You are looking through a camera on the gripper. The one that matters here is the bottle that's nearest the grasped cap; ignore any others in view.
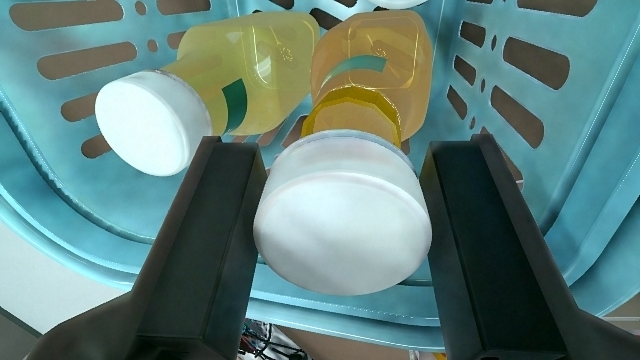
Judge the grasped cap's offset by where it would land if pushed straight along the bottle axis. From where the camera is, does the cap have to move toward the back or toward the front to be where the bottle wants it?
front

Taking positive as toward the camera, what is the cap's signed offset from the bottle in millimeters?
-0.9 mm

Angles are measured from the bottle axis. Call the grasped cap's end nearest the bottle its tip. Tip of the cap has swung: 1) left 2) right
1

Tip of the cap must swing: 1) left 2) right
2
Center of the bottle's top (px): [347, 147]
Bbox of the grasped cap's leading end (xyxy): [266, 128, 418, 247]
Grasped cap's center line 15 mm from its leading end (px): [340, 240]
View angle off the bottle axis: 28°
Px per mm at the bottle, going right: 3.1
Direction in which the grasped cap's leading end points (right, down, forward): [0.07, -0.59, 0.80]
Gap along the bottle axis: 25.1 mm
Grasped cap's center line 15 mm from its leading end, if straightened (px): [329, 235]
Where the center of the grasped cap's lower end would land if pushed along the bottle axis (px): [354, 152]
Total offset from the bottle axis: 2.9 mm
